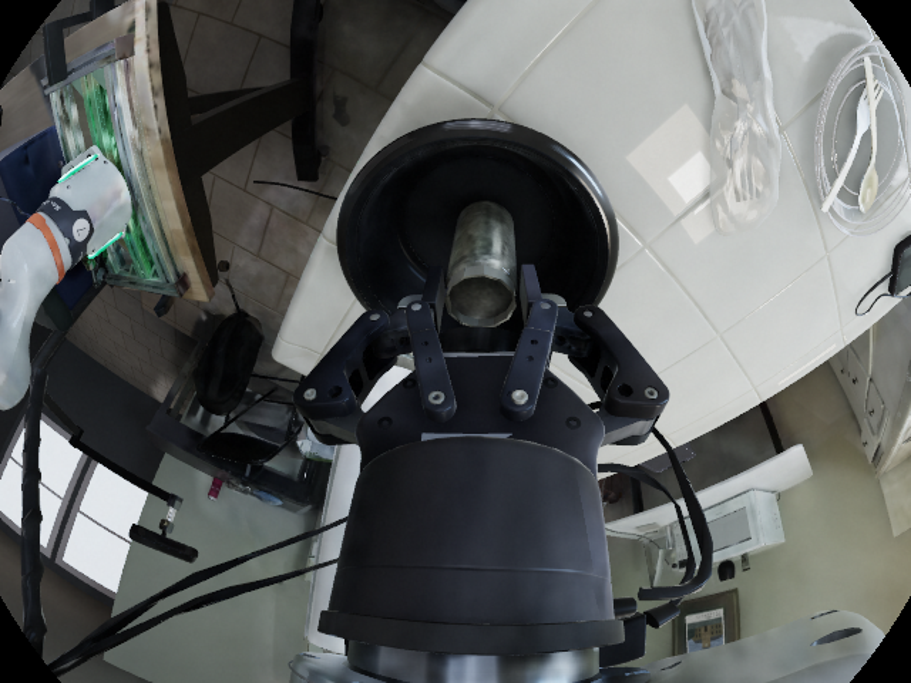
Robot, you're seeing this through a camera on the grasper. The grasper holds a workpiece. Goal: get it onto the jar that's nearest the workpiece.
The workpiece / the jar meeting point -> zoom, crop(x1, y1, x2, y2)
crop(390, 260, 560, 430)
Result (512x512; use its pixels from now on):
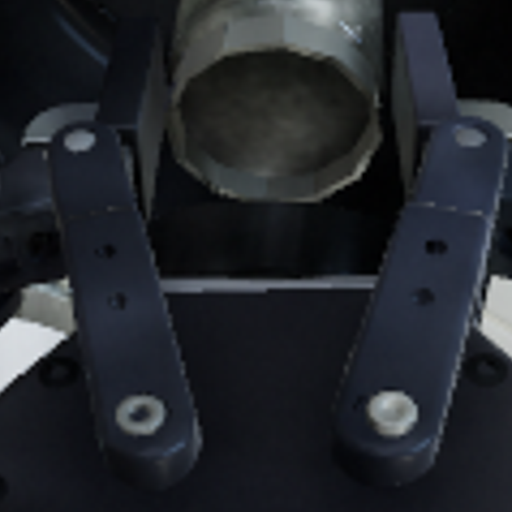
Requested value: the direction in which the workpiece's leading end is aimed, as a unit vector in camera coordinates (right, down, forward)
[0.07, -0.96, 0.28]
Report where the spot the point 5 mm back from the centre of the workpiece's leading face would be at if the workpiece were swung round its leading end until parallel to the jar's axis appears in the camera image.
(275, 267)
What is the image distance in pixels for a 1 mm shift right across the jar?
5.7
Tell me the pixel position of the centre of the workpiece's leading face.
(277, 243)
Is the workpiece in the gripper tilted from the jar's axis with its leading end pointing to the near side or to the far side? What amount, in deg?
26.5° to the near side
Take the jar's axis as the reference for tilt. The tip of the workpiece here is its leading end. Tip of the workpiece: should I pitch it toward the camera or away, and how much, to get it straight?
Away, 26.5°
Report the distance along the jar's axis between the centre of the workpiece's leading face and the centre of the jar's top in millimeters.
26 mm
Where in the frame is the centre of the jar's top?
(272, 129)
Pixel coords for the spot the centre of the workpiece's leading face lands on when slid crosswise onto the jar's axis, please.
(265, 234)
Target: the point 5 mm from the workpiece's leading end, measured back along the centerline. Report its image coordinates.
(275, 273)
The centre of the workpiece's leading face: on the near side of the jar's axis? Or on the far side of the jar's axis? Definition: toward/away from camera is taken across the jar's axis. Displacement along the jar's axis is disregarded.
Far side
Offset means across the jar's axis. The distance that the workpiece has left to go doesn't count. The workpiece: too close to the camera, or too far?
Too far
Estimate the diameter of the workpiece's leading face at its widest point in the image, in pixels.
277
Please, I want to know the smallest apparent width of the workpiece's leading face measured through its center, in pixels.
79
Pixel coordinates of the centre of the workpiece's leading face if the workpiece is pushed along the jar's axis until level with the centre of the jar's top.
(283, 138)
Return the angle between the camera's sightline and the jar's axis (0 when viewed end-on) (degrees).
41.0
